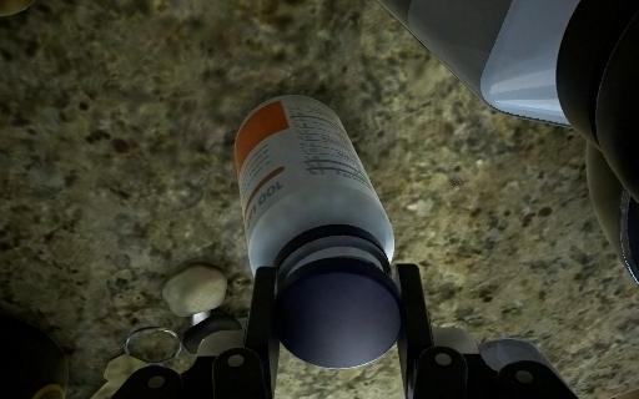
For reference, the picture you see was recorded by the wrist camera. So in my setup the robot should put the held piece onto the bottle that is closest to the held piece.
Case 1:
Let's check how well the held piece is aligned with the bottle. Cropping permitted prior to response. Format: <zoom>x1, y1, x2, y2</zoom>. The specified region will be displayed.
<zoom>260, 210, 440, 390</zoom>
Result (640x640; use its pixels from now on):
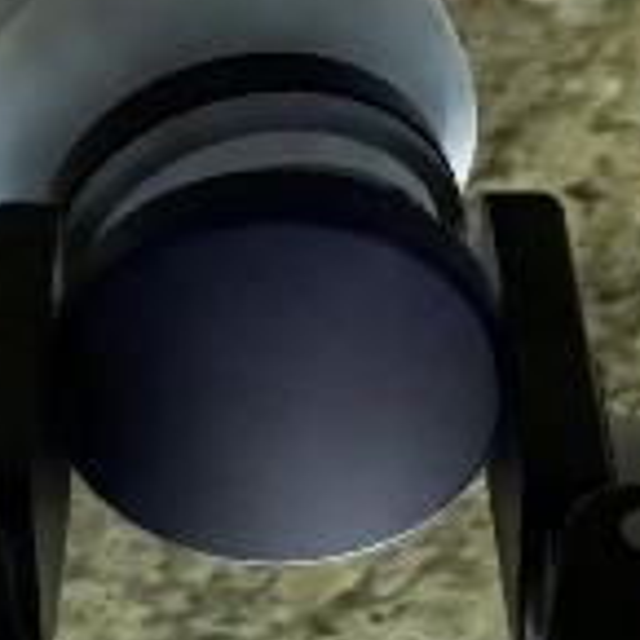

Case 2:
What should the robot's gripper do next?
Swing the held piece's back end 10° right and 6° away from the camera, pivoting on its leading end. Then push it straight on.
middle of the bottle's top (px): (273, 312)
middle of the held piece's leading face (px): (277, 350)
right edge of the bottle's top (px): (455, 256)
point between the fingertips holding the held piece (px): (274, 275)
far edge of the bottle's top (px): (311, 439)
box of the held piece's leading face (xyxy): [52, 167, 502, 515]
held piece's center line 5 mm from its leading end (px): (278, 390)
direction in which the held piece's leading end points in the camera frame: [0.01, -0.50, 0.86]
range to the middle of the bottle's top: 18.7 cm
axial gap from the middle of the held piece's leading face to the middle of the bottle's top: 4 mm
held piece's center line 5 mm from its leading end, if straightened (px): (289, 391)
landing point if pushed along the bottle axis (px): (266, 314)
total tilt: 12°
